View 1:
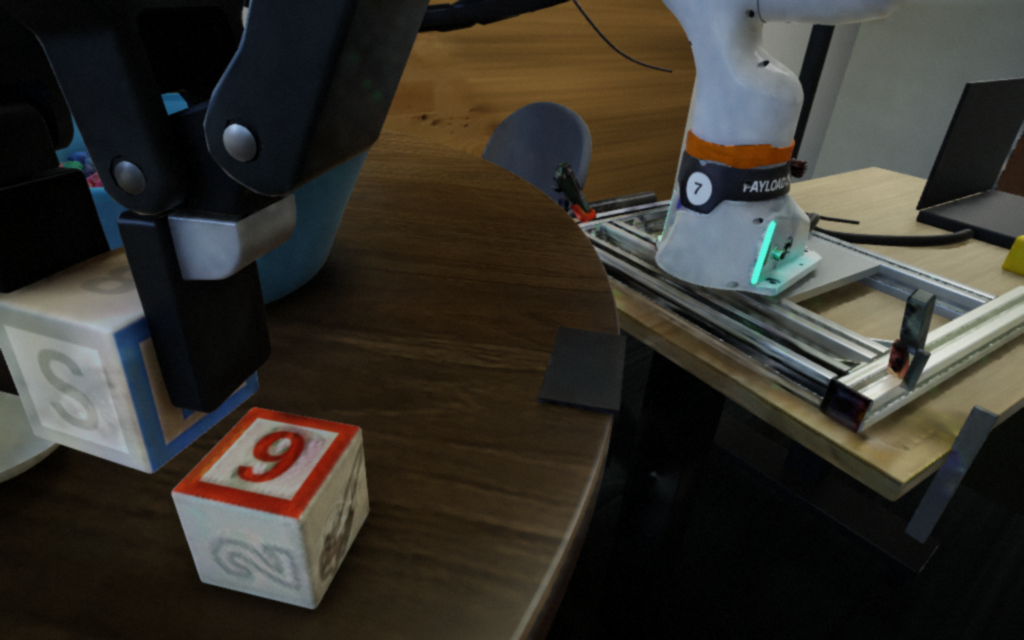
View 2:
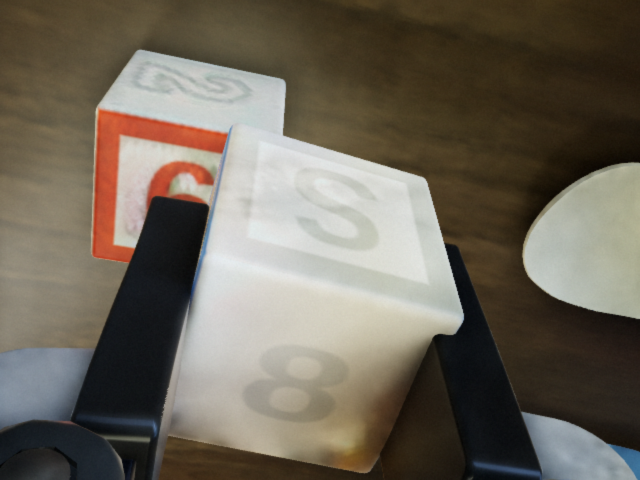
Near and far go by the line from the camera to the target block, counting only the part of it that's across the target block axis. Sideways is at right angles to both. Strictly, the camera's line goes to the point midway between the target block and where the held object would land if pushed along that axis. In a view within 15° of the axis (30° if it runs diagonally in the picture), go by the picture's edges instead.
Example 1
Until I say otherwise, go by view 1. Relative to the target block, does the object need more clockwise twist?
No.
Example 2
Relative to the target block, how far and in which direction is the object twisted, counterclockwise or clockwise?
It's twisted 6.4° clockwise.
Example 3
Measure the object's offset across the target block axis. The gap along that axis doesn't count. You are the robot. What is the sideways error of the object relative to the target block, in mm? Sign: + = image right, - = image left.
-19.0 mm
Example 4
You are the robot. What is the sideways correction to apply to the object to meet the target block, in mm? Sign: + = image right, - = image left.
+19.0 mm
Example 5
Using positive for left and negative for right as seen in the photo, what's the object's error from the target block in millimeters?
+19.0 mm
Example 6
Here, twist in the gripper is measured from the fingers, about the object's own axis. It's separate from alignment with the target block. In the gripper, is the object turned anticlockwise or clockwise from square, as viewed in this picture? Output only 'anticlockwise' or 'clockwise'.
clockwise
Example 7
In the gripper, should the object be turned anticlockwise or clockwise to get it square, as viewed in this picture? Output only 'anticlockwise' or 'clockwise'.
anticlockwise
